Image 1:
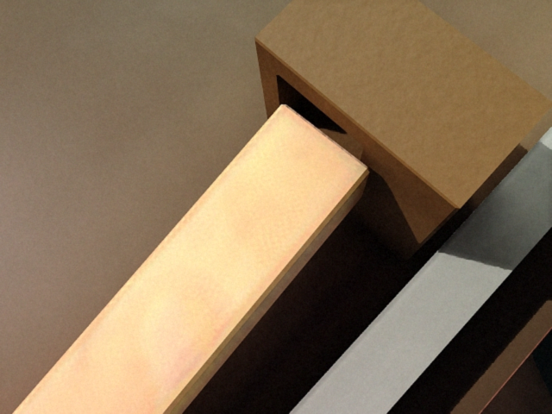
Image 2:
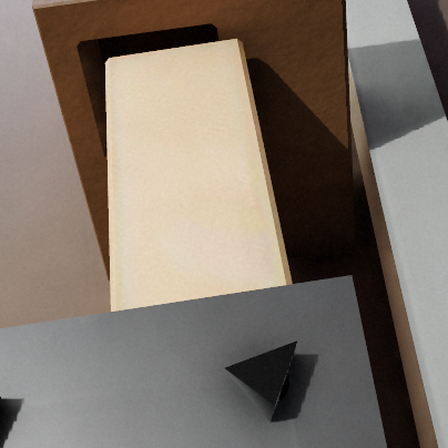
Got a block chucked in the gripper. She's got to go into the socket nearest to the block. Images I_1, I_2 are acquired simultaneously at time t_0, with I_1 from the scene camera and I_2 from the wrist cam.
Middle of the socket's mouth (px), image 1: [317, 131]
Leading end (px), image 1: [325, 151]
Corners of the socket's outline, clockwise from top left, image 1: [276, 72], [363, 146], [354, 181], [280, 118]
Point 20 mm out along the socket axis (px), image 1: [275, 175]
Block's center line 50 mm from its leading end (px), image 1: [224, 271]
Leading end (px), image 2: [182, 105]
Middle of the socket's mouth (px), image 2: [157, 95]
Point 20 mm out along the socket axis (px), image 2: [156, 139]
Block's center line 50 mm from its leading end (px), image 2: [197, 235]
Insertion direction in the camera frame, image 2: [-0.03, -0.70, 0.72]
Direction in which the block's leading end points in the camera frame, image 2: [-0.09, -0.72, 0.69]
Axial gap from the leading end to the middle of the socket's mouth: 2.8 mm
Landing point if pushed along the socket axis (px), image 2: [182, 99]
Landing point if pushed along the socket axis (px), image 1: [331, 145]
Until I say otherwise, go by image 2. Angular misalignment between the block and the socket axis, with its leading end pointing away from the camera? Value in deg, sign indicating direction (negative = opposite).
-2
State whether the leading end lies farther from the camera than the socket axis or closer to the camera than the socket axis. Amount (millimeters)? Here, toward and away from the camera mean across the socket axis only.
Farther, 1.2 mm
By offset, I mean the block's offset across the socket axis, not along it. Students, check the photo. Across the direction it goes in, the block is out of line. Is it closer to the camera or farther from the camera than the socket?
Farther
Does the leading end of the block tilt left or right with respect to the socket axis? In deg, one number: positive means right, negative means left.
-4
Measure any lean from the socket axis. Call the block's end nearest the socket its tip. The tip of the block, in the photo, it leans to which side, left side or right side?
left
